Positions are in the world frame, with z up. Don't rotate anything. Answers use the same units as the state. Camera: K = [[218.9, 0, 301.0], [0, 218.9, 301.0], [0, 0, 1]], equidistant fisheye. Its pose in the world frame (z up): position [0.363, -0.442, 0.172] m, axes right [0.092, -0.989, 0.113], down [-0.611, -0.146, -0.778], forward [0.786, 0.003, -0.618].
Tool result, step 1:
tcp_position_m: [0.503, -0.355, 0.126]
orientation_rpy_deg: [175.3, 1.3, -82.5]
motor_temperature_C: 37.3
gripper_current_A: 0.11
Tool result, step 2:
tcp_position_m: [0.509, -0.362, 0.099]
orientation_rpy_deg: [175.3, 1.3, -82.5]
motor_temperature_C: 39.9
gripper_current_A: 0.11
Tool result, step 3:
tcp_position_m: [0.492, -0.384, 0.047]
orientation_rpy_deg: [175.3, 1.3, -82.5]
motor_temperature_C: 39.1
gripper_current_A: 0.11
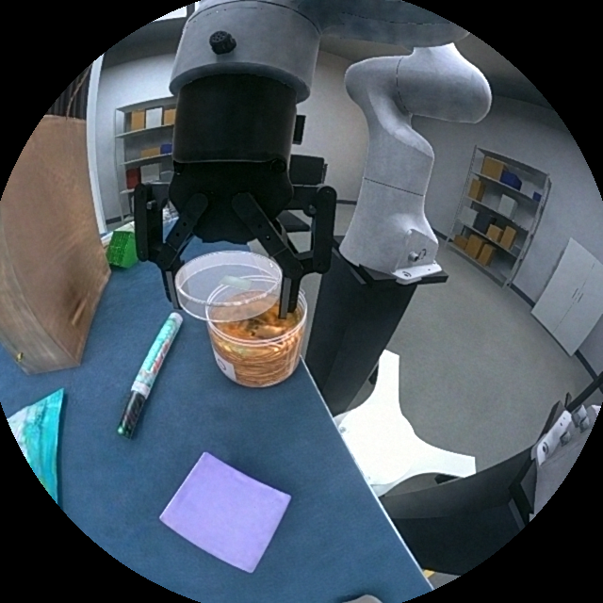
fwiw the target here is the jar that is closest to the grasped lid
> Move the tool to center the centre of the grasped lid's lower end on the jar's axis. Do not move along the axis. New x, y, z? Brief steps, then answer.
Now at [0.492, -0.384, 0.047]
Move by [-0.004, -0.024, 0.000]
x: 0.492 - 0.004 = 0.488
y: -0.384 - 0.024 = -0.408
z: 0.047 + 0.000 = 0.047
Answer: [0.488, -0.408, 0.047]
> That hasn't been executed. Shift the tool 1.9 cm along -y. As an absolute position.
[0.492, -0.403, 0.047]
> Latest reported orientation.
[175.3, 1.3, -82.5]
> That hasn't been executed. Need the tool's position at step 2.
[0.509, -0.362, 0.099]
